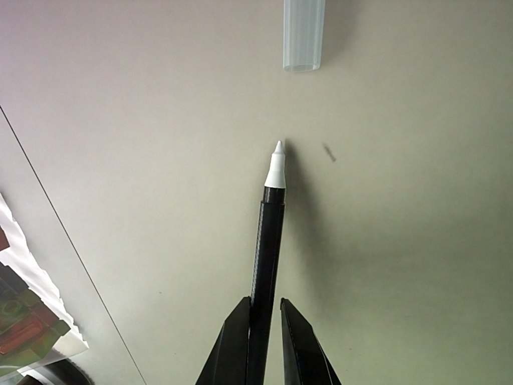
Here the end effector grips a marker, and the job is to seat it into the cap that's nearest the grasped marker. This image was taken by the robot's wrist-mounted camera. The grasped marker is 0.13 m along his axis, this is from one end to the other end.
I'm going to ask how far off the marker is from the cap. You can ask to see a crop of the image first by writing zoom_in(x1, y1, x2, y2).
zoom_in(150, 10, 360, 220)
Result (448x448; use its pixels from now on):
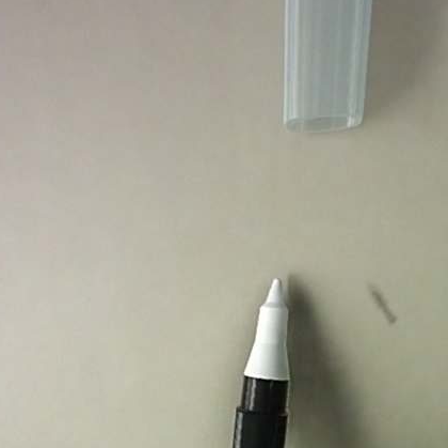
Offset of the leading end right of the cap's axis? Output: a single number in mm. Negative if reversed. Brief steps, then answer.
Leading end at (277, 277), cap at (323, 124)
Gap along the axis ≈ 21.0 mm
Pushed straight in, it lands at (278, 134)
Its miss has a component of 44.3 px left
Scale that way ≈ 7.02 px/mm
Offset = 44.3 / 7.02 = 6.3 mm
=> -6.3
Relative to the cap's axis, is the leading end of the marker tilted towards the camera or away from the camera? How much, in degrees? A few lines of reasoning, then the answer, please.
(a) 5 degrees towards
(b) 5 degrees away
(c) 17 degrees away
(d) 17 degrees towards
If it were straight, the marker would be seen about 98° from end-on
It's seen about 81° from end-on
Its rear end leans 98 - 81 = 17° towards the camera, so its leading end points away from the camera
=> c
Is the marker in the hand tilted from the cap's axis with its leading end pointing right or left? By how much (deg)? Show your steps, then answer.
Leading end at (277, 277)
20 mm back along its center line: (265, 390)
If it were straight, that would be at (277, 383)
The difference has a component of 10.1 px left
At about 5.33 px/mm, that's 10.1 / 5.33 = 1.9 mm
Its rear end leans asin(1.9 / 20) = 5° that way, so its leading end points right
=> Right, 5 degrees
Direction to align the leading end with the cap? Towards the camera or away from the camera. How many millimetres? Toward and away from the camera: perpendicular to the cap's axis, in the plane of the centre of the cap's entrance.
Towards, 4.0 mm
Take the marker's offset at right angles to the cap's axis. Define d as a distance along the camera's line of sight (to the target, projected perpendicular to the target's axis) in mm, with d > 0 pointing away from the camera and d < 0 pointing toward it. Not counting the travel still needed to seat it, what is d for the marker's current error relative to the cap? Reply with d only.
4.0
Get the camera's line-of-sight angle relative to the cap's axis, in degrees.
80 degrees
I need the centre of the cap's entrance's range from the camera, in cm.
6.6 cm
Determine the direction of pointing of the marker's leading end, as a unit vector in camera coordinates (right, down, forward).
[0.10, -0.99, -0.14]
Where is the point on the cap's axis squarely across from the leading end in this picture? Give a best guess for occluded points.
(316, 279)
